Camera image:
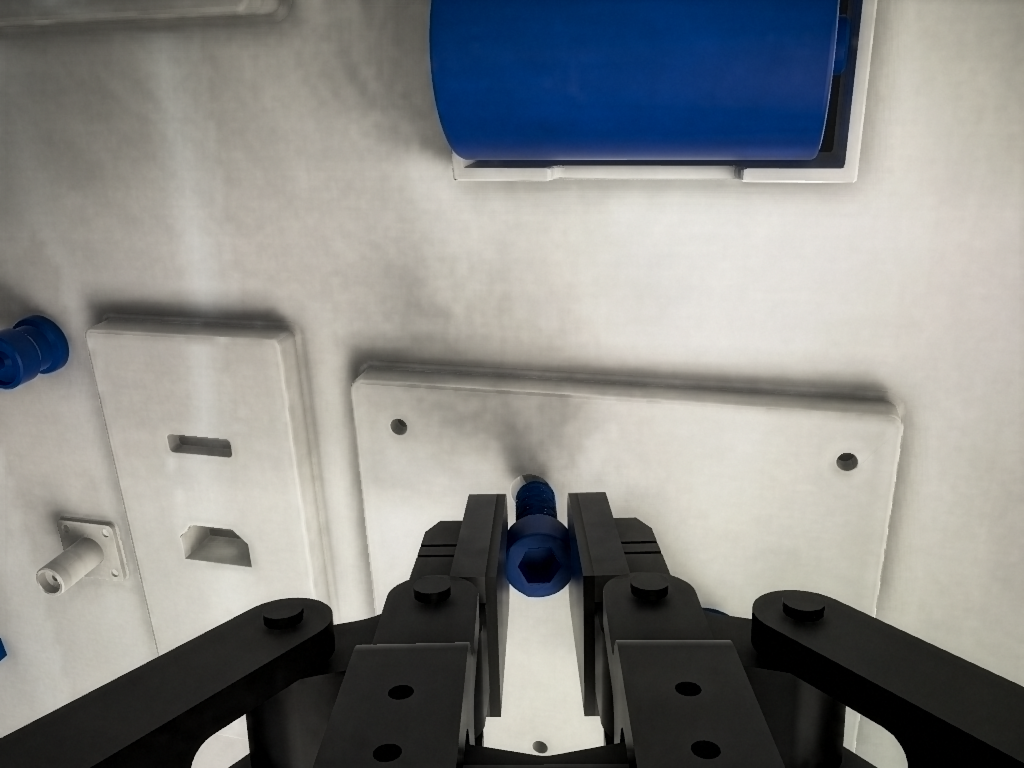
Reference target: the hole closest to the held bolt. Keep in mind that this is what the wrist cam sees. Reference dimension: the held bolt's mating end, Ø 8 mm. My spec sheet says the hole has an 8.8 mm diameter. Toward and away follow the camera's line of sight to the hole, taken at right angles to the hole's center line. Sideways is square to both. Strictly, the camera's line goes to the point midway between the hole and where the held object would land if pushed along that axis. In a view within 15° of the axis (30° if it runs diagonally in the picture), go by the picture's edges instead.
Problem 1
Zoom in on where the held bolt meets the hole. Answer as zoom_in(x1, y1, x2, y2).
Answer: zoom_in(450, 410, 640, 600)
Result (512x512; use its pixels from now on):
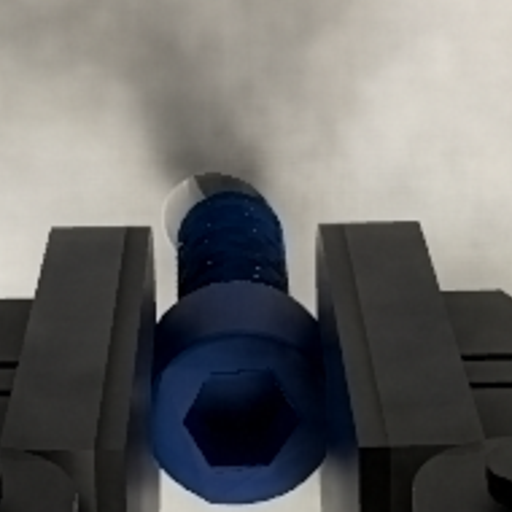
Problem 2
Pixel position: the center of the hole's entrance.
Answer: (219, 225)
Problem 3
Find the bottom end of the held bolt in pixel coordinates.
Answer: (230, 238)
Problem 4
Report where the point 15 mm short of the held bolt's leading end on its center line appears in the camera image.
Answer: (235, 328)
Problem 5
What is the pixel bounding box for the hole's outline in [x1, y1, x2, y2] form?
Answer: [164, 175, 274, 274]
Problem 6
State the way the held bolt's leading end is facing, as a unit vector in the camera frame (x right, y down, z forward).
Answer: [0.00, -0.29, 0.96]
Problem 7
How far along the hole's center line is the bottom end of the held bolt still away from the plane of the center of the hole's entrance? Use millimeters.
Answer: 5 mm
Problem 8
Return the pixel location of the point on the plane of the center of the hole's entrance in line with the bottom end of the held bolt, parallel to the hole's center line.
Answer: (244, 208)
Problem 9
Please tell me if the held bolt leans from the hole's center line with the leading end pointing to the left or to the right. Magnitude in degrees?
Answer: left, 11.2°
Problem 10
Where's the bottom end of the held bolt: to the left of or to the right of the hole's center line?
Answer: right
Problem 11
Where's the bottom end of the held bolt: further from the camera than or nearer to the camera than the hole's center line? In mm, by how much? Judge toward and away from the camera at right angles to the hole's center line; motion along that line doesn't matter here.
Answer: nearer, 2 mm
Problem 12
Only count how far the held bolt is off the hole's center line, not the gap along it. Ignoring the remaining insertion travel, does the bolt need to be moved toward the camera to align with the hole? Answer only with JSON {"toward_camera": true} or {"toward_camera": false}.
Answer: {"toward_camera": false}
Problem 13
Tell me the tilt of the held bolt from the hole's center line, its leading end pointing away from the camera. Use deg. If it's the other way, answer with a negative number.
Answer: 10.3
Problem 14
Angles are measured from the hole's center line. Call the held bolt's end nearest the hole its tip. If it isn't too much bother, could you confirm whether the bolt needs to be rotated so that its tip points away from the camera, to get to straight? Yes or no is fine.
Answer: No
